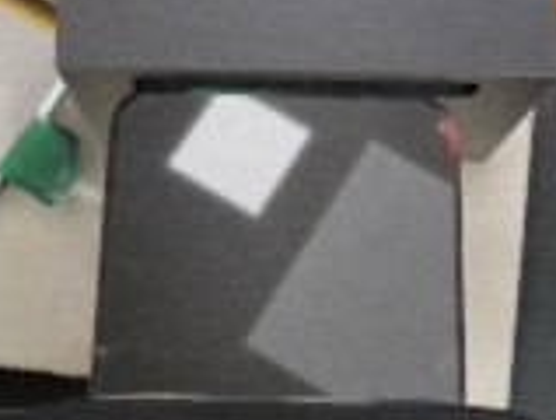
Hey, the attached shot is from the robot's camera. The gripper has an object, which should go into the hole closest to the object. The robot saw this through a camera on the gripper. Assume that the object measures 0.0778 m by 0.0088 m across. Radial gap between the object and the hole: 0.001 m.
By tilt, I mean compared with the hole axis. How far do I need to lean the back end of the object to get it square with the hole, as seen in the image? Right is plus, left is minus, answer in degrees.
2°
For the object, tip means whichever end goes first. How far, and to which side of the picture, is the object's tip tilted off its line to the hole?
2° to the right
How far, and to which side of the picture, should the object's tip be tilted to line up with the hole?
2° to the left
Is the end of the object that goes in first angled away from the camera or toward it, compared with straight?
away
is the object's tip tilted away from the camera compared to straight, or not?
yes
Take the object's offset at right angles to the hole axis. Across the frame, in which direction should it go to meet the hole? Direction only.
right
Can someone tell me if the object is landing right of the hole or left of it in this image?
It's landing left of it.
